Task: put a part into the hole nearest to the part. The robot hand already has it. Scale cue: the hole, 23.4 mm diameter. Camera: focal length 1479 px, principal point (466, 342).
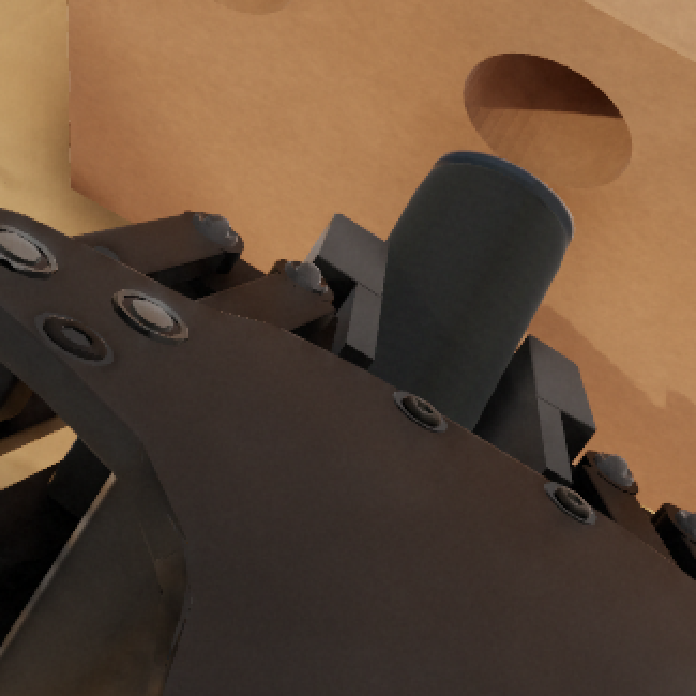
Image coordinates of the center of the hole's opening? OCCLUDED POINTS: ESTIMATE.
(546, 123)
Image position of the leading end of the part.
(504, 199)
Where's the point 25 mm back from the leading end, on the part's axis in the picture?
(411, 364)
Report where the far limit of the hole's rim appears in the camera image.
(519, 170)
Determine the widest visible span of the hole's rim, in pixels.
184 px
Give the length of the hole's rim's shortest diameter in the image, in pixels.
113 px
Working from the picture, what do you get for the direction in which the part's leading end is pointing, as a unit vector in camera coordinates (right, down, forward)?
[0.45, -0.82, 0.36]
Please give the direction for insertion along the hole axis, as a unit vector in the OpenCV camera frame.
[0.43, -0.77, 0.48]
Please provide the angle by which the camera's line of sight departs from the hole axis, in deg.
52°
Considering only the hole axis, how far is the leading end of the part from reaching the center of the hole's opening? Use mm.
11.7 mm
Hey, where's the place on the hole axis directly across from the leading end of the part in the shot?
(508, 189)
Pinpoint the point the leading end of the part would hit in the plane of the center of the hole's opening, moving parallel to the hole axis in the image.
(542, 134)
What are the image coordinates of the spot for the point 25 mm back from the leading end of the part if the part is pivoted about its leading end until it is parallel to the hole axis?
(415, 354)
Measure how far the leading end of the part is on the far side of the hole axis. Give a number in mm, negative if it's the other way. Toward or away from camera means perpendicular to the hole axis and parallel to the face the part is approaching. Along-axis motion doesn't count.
2.3
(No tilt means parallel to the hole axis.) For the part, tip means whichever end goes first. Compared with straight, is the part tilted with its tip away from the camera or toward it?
It's tilted with its tip toward the camera.
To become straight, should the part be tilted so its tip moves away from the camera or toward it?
It should be tilted so its tip moves away from the camera.
